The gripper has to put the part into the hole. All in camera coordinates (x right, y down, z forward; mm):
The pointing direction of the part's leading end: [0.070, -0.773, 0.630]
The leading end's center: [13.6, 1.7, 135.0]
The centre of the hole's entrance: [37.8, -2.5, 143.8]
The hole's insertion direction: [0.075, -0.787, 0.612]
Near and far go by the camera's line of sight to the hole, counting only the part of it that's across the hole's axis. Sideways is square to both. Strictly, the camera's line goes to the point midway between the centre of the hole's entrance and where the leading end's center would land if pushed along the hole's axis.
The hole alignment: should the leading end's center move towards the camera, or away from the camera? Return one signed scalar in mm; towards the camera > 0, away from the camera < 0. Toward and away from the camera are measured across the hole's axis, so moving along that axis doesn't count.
-8.4

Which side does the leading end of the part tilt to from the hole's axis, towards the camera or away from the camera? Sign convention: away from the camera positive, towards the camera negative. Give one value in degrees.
1

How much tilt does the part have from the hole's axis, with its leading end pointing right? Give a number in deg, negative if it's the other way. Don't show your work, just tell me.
0

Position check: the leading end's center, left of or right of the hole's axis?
left
